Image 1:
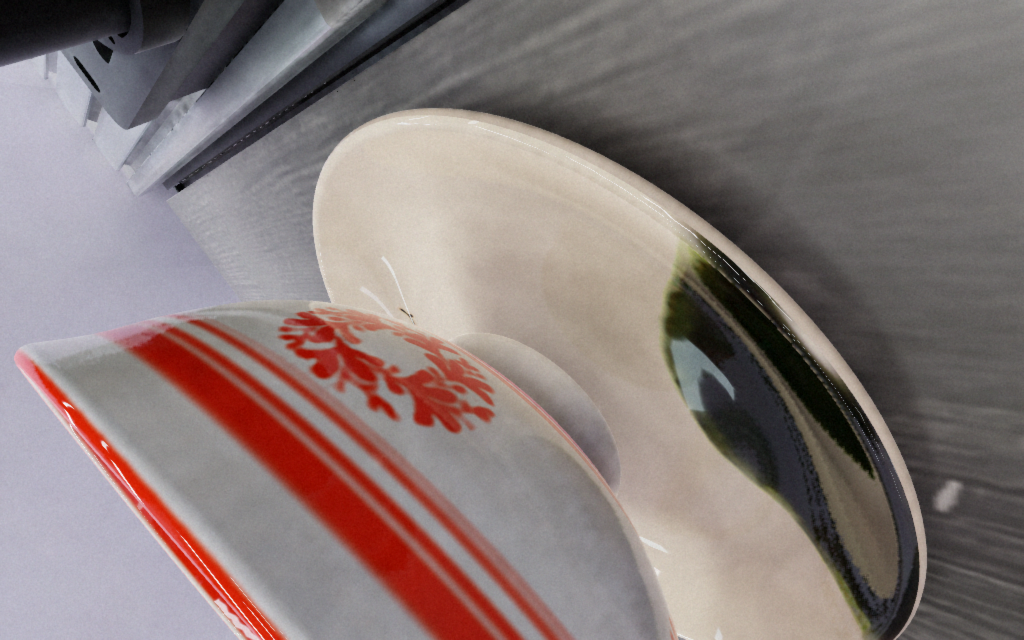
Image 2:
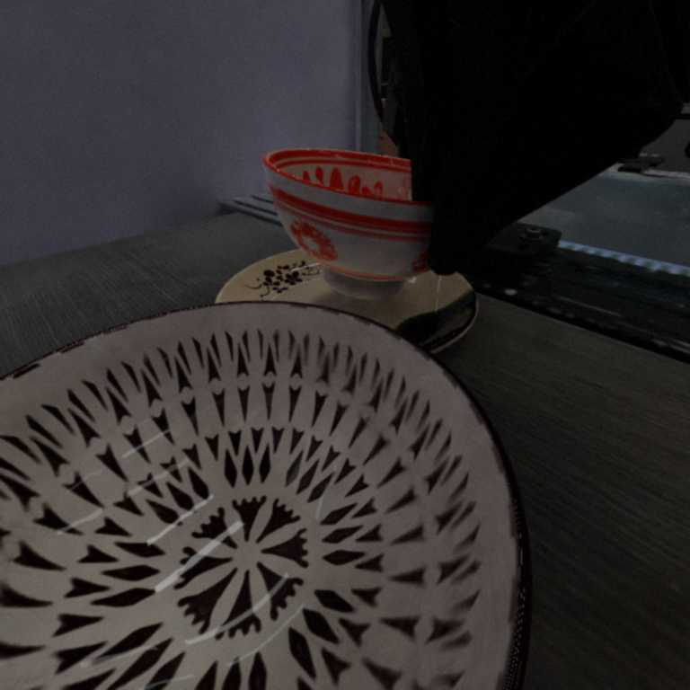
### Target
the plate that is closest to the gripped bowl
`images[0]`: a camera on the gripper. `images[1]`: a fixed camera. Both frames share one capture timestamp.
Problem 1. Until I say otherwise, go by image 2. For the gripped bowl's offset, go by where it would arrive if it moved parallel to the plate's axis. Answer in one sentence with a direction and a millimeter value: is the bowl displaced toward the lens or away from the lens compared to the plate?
It is displaced 1.1 mm away from the lens.
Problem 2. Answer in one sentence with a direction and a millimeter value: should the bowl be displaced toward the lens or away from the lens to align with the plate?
It should be displaced 1.1 mm toward the lens.
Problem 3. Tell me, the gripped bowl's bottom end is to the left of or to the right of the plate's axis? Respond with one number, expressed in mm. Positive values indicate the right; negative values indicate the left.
11.2
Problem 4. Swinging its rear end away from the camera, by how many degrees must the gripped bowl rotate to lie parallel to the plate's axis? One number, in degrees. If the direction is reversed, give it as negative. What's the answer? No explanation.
0
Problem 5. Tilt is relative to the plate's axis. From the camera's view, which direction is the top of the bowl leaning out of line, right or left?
Right
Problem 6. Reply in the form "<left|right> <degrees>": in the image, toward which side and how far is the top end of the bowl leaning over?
right 8
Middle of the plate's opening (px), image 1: (527, 430)
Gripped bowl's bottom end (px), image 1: (523, 423)
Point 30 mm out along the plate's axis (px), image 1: (440, 529)
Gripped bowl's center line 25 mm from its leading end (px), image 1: (447, 507)
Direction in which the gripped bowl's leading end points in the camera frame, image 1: [0.58, -0.51, 0.64]
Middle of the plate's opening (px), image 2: (344, 288)
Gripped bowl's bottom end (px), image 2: (363, 280)
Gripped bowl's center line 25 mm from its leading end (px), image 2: (370, 239)
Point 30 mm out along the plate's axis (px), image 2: (343, 238)
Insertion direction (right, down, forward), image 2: [0.02, 0.81, 0.58]
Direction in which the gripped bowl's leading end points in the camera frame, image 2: [-0.12, 0.80, 0.59]
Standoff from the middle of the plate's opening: 4.3 mm
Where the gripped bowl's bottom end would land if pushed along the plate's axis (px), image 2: (363, 287)
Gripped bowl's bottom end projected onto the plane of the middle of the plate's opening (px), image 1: (534, 410)
